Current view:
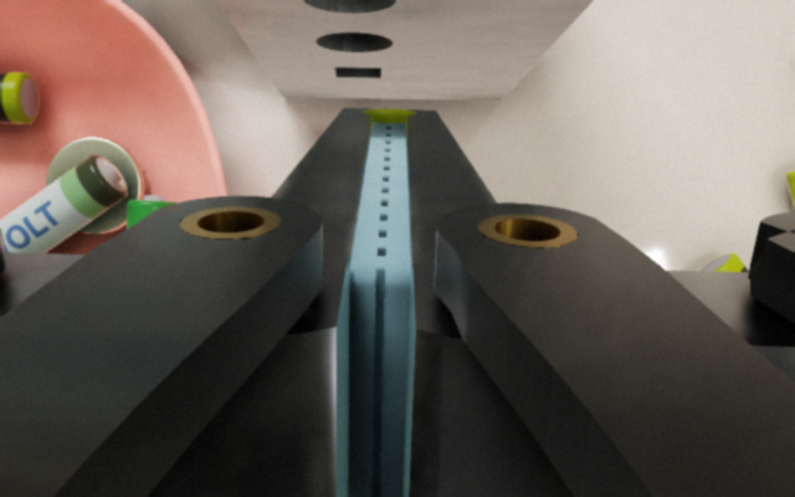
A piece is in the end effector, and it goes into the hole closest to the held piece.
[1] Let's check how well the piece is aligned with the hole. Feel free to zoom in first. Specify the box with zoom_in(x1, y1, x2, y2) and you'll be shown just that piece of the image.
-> zoom_in(260, 0, 540, 280)
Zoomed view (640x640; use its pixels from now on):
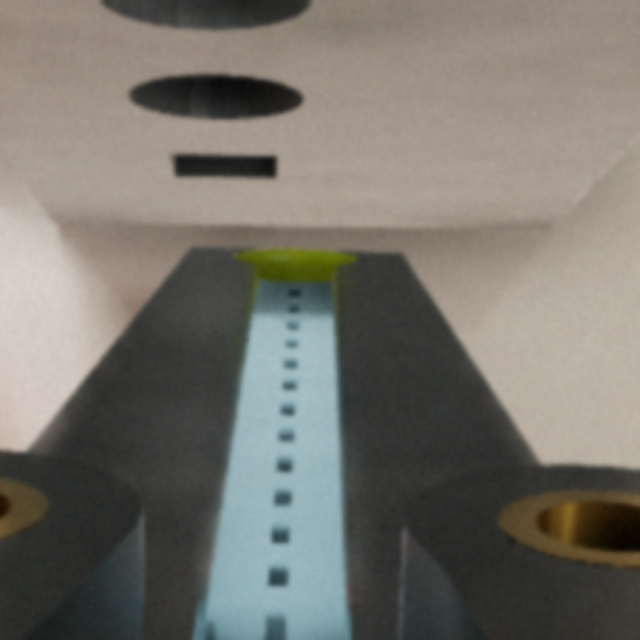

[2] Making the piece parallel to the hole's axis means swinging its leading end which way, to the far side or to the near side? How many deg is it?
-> near side, 1.0°

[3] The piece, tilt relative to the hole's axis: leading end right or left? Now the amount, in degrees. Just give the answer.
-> right, 0.3°

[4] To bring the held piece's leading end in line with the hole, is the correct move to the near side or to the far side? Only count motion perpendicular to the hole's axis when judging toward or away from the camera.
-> far side

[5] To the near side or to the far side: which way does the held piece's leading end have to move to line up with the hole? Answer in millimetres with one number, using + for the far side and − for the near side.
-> +4

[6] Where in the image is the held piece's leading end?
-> (294, 260)

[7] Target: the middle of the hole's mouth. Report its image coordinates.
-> (216, 98)

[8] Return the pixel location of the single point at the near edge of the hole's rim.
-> (214, 74)

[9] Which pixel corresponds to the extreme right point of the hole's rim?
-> (304, 99)

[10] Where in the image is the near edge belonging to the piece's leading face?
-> (296, 245)

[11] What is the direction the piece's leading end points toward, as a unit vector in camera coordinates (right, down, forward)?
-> [0.01, -1.00, 0.00]

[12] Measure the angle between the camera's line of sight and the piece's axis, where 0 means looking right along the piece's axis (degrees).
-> 80.0°

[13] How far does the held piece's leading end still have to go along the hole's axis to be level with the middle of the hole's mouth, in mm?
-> 11 mm

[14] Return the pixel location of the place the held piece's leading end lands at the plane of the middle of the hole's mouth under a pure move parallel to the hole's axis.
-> (295, 83)

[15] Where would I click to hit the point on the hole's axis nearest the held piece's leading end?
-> (214, 268)
